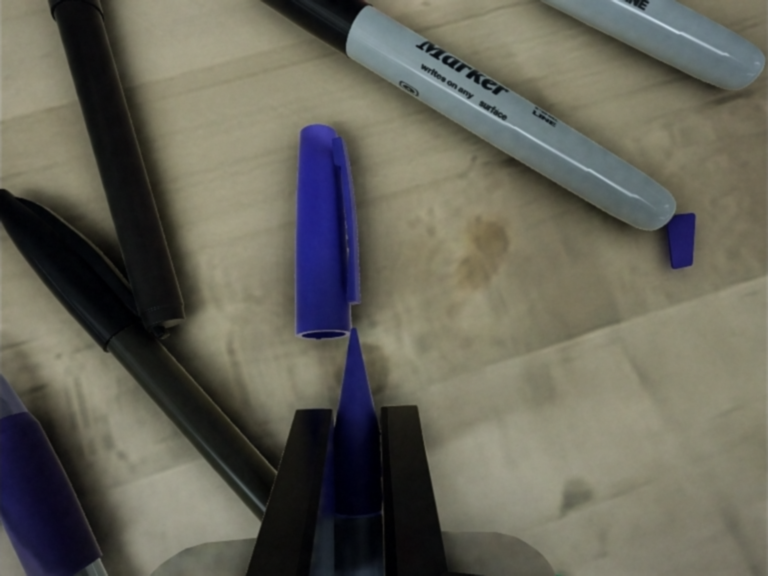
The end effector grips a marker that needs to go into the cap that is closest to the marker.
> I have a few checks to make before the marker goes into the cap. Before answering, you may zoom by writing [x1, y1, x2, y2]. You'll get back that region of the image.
[250, 270, 450, 470]
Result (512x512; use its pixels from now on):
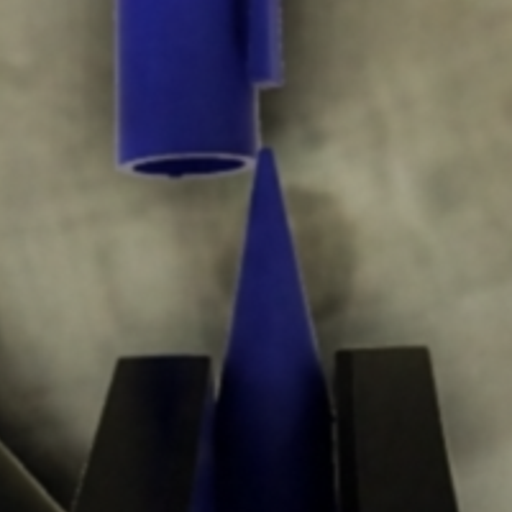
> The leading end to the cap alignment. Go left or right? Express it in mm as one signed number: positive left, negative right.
6
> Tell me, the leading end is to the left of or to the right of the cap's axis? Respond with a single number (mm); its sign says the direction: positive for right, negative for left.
6
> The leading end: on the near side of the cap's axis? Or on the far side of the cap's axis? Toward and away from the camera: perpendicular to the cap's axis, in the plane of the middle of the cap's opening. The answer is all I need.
near side
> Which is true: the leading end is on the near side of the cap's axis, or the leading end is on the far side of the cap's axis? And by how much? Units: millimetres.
9 mm to the near side
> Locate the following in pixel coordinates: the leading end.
[265, 147]
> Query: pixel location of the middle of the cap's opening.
[189, 166]
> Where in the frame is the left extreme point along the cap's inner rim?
[131, 169]
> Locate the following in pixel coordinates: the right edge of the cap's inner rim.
[246, 163]
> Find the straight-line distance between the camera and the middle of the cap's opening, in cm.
9.5 cm
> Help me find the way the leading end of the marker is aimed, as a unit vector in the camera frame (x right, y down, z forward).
[-0.05, -0.97, 0.25]
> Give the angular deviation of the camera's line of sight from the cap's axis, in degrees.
81
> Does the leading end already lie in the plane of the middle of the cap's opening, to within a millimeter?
yes
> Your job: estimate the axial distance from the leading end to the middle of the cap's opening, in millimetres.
0
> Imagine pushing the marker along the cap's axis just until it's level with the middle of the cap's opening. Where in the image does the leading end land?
[265, 142]
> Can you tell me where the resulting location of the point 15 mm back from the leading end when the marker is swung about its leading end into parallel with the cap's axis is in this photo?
[274, 354]
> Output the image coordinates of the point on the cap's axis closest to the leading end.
[189, 171]
